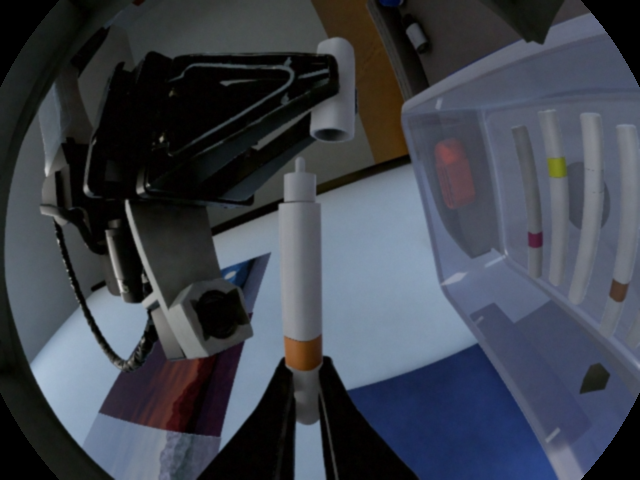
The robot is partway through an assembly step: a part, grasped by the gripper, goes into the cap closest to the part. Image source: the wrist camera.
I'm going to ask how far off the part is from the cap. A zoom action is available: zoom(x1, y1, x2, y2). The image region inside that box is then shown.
zoom(220, 60, 390, 230)
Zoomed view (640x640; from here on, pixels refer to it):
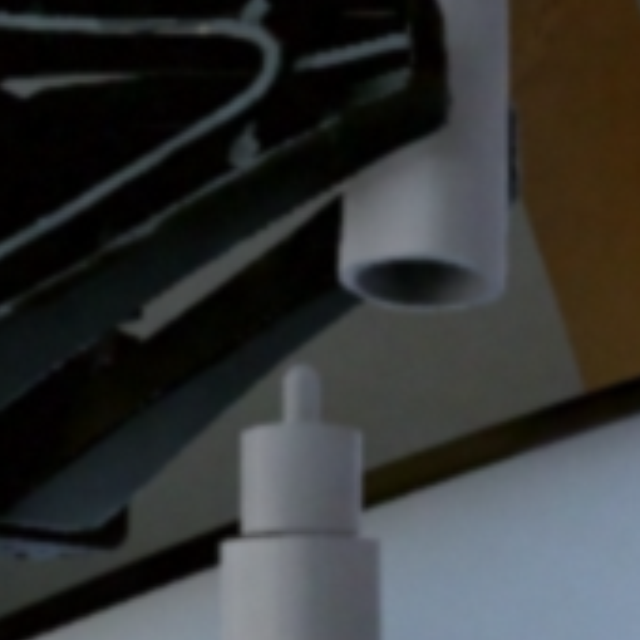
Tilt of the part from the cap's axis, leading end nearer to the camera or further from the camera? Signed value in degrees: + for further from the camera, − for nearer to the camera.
-1
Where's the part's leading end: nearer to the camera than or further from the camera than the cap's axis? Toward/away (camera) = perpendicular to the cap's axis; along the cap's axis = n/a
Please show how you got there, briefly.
Leading end at x=301, y=365, cap at x=421, y=284
Gap along the axis ≈ 5.8 mm
Pushed straight in, it lands at x=306, y=304
Its miss has a component of 26.8 px further from the camera
Scale that way ≈ 3.99 px/mm
Offset = 26.8 / 3.99 = 6.7 mm
Answer: Further
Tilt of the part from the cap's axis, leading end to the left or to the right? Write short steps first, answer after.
Leading end at x=301, y=365
20 mm back along its center line: x=302, y=591
If it were straight, that would be at x=287, y=591
The difference has a component of 15.3 px to the right
At about 11.59 px/mm, that's 15.3 / 11.59 = 1.3 mm
Its tail end leans asin(1.3 / 20) = 4° that way, so its leading end points to the left
Answer: Left
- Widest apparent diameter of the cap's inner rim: 134 px
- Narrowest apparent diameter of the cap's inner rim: 48 px
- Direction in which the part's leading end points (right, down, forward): [-0.01, -1.00, -0.08]
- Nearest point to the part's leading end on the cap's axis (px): x=418, y=350
